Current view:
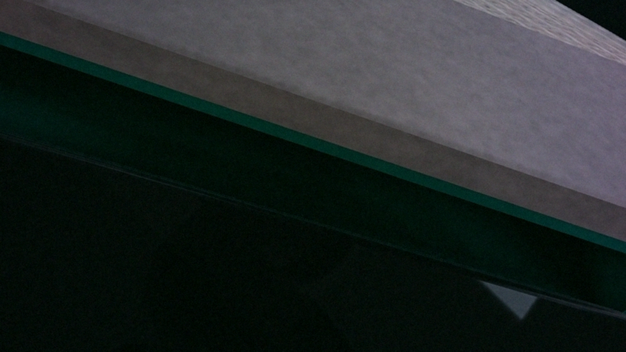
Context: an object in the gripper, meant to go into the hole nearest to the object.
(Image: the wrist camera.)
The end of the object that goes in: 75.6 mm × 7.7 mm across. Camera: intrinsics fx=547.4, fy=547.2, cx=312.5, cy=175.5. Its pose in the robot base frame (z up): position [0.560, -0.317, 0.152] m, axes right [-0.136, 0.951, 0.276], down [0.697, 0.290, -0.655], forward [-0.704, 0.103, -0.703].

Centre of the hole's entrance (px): (300, 195)
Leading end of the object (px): (319, 238)
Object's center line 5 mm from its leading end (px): (310, 288)
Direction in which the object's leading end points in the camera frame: [0.16, -0.77, 0.62]
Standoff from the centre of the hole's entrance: 9.2 mm
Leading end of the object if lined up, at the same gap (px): (285, 264)
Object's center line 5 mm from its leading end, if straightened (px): (311, 285)
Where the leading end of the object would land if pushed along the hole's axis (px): (331, 167)
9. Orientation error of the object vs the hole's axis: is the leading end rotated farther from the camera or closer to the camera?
Closer
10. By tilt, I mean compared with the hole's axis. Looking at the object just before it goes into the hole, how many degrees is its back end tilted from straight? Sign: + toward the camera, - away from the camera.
-6°
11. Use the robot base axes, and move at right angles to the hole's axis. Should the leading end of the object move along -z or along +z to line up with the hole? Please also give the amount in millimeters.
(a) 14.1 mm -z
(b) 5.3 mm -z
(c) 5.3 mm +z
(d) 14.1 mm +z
b
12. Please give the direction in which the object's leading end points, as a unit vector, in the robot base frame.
[-0.99, -0.01, 0.11]
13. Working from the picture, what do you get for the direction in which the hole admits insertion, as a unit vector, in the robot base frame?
[-1.00, 0.01, 0.00]
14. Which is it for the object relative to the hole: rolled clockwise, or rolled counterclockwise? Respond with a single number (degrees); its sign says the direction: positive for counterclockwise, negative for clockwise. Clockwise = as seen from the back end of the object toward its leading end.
1
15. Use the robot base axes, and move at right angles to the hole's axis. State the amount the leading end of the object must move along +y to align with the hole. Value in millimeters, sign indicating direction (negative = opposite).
-1.8
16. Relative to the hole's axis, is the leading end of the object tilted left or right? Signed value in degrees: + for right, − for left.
0
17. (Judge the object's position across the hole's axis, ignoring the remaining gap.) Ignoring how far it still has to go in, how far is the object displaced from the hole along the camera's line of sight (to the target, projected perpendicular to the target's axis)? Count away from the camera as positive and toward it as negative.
-4.9 mm
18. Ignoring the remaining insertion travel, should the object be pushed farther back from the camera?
Yes.
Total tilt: 6°
